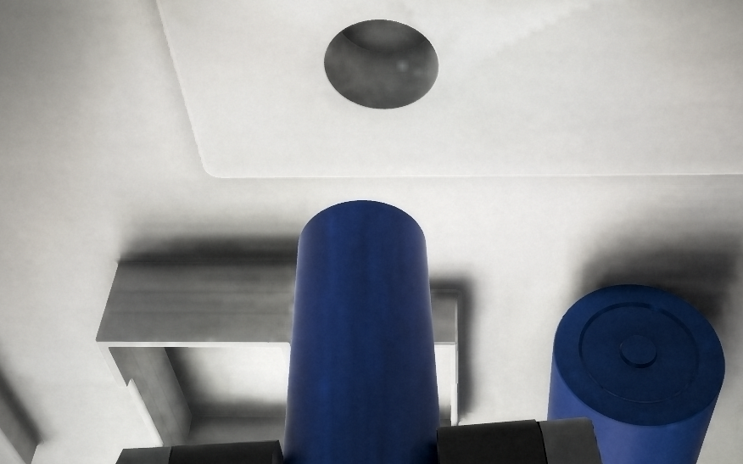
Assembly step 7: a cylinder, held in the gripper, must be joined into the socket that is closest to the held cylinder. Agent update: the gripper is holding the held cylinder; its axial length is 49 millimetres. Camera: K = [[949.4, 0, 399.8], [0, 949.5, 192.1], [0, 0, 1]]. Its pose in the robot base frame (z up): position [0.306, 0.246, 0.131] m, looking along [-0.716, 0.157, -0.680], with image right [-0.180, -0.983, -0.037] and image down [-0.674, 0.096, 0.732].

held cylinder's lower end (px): (362, 246)
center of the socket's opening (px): (381, 66)
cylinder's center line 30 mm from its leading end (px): (363, 447)
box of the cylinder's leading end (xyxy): [298, 197, 425, 290]
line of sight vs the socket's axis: 39.7°
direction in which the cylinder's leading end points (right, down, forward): [-0.03, -0.64, 0.77]
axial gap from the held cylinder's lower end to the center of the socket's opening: 33 mm
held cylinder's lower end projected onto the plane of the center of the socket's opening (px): (376, 76)
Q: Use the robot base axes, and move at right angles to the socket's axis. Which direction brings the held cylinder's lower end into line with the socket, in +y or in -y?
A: -y
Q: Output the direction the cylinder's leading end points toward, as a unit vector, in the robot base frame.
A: [-0.11, 0.09, -0.99]
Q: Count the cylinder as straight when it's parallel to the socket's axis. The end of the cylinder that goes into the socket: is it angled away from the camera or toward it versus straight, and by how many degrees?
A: Away from the camera, 7.7°
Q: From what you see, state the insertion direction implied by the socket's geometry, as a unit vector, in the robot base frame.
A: [0.00, 0.00, -1.00]
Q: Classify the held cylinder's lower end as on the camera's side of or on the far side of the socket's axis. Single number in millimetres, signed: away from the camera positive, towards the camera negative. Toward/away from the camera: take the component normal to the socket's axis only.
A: 2
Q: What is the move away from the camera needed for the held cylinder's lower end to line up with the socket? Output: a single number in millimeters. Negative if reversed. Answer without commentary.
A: -2
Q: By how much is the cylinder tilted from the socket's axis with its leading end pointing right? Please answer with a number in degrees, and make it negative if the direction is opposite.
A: -3.4
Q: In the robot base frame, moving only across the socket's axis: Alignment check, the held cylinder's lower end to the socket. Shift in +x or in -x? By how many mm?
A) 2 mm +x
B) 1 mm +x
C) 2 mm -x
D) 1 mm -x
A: A
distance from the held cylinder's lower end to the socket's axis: 2 mm
